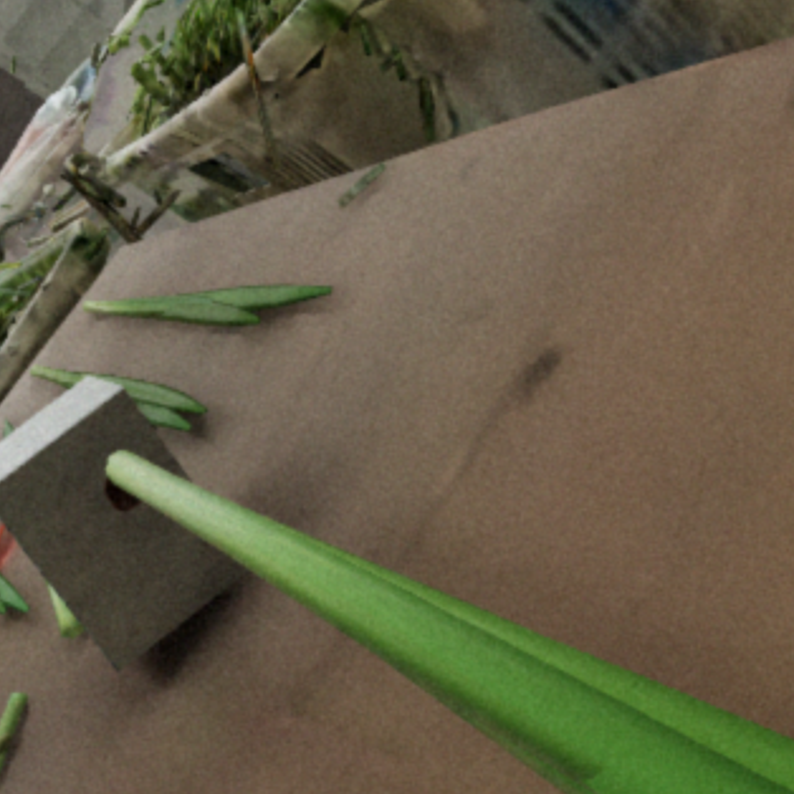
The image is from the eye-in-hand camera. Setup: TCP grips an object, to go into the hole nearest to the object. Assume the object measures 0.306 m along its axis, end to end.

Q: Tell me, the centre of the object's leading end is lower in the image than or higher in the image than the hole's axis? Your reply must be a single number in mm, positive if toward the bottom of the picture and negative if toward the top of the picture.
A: -4.5

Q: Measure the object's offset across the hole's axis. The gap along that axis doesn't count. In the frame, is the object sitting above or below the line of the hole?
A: Above

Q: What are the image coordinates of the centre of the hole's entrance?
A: (126, 486)

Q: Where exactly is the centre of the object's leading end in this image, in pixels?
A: (119, 466)

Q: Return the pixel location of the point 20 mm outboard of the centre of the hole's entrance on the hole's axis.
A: (154, 505)

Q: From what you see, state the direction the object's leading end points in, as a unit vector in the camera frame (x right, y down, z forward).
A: [-0.24, -0.08, 0.97]

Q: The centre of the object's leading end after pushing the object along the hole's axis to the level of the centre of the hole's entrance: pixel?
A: (102, 456)

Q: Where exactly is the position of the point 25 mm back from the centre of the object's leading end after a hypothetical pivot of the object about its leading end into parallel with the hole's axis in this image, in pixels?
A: (158, 490)

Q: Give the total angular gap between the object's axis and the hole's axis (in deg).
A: 1°
